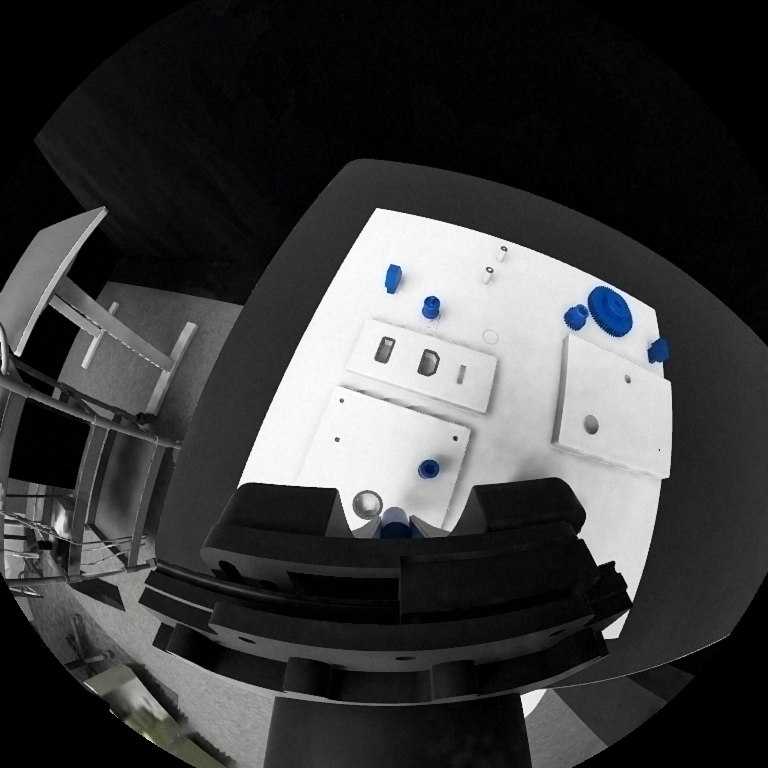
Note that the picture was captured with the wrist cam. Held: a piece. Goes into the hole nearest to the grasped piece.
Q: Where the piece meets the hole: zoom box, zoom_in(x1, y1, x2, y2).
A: zoom_in(330, 470, 460, 600)
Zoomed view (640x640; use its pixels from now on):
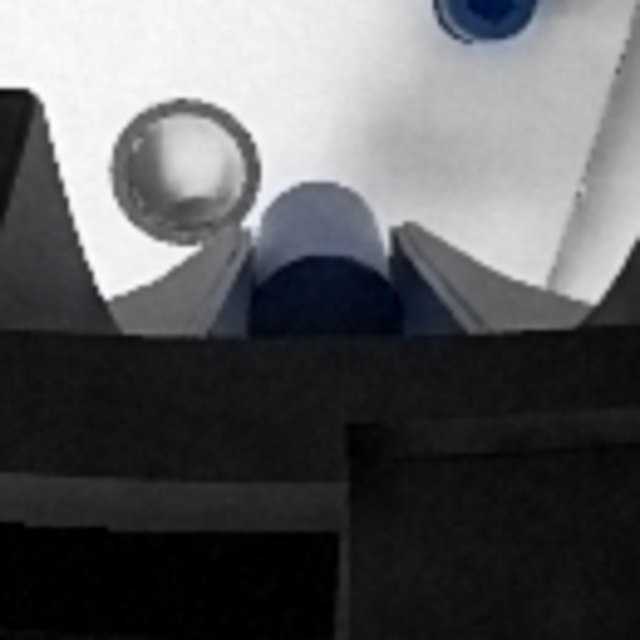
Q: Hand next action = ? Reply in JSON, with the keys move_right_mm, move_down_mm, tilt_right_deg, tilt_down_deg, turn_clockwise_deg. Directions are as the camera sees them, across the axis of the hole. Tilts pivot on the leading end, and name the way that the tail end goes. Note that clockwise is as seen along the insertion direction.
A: {"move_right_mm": -19.0, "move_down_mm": -7.7, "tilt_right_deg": 0, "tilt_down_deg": -5, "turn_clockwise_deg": 0}
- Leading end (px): (318, 238)
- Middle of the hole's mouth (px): (185, 172)
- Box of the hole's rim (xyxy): [126, 115, 244, 230]
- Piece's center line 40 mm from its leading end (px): (323, 309)
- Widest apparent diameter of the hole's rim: 119 px
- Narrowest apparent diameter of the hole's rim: 113 px
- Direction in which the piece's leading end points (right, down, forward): [0.02, 0.26, 0.97]
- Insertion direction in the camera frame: [0.03, 0.34, 0.94]
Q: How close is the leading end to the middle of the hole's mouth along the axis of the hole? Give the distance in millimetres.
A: Unclear when looking along the axis: roughly 4 to 27 mm. A look from the side would settle it.
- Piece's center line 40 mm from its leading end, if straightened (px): (320, 279)
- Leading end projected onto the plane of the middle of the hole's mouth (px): (317, 225)
